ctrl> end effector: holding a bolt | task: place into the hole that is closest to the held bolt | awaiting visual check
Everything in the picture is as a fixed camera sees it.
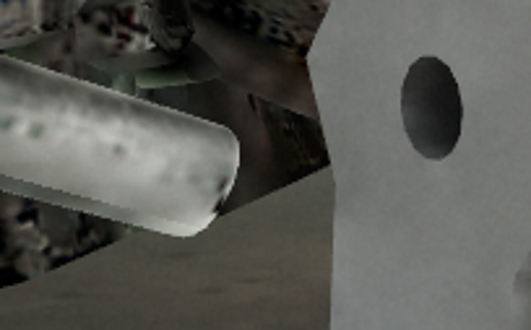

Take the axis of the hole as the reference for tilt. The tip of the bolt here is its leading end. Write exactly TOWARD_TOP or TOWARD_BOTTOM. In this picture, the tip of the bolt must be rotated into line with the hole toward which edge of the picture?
TOWARD_TOP
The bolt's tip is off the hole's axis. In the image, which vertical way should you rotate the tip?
Up
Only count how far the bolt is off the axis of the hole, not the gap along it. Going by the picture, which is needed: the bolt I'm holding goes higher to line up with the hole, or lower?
higher
